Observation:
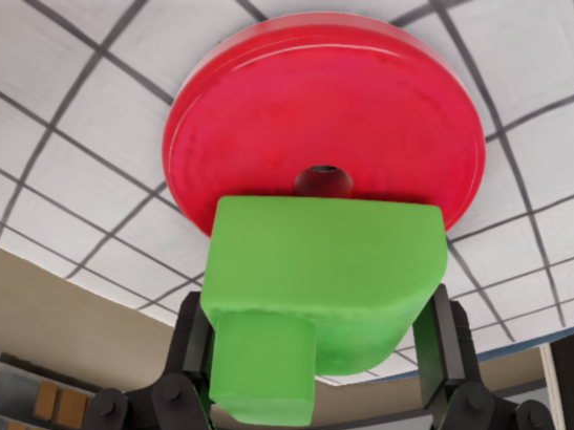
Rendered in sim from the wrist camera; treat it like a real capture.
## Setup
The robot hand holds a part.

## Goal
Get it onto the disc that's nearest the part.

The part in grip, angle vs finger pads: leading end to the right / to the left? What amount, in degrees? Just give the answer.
0 deg

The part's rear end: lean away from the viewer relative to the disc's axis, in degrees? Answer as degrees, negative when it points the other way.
4

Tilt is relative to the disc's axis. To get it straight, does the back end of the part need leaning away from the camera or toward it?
Toward the camera

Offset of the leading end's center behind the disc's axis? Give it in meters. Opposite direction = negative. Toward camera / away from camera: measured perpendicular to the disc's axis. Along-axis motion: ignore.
0.0302

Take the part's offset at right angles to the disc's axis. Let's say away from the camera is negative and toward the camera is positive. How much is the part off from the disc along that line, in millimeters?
-30.2 mm
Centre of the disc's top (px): [323, 188]
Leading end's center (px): [325, 256]
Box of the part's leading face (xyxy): [216, 194, 443, 299]
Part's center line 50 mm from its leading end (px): [322, 401]
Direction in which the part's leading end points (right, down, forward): [0.02, -0.91, 0.42]
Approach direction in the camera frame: [0.01, -0.88, 0.48]
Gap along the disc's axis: 0.0034 m
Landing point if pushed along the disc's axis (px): [325, 249]
